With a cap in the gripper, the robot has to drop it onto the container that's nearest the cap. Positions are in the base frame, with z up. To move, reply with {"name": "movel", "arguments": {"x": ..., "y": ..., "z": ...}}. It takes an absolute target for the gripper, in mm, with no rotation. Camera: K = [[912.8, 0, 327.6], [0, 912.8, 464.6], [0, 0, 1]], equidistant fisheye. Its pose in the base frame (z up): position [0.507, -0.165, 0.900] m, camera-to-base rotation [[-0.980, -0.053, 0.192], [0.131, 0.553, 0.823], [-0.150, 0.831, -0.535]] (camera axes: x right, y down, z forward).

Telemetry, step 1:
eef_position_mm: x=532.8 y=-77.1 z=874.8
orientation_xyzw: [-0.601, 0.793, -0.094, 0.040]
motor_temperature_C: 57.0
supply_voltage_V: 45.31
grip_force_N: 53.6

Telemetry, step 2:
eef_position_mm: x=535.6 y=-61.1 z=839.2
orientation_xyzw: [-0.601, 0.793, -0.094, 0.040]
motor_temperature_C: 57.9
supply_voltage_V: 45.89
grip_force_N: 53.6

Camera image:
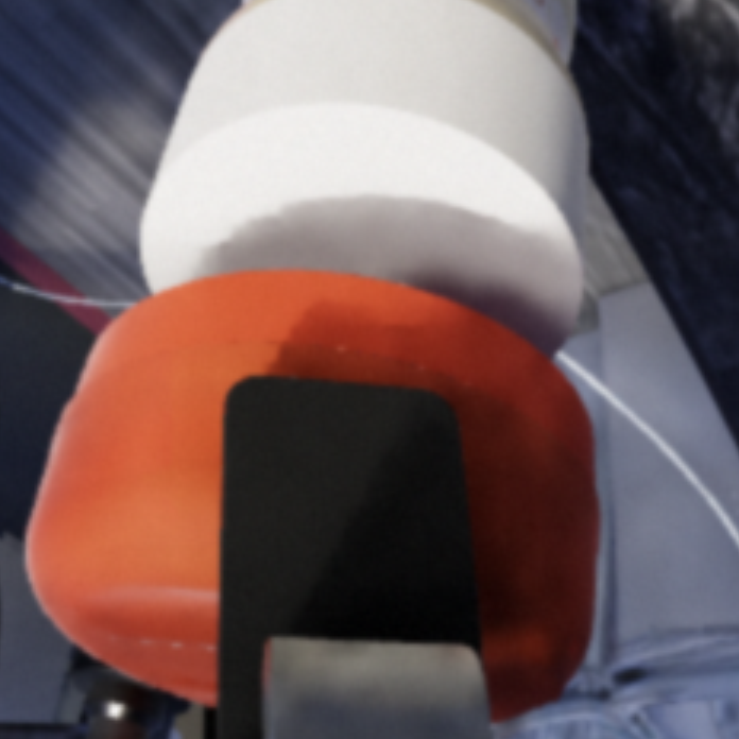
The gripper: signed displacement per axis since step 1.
x=2.8 y=16.0 z=-35.6
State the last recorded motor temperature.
57.9 C
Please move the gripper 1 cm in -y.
{"name": "movel", "arguments": {"x": 535.6, "y": -71.1, "z": 839.2}}
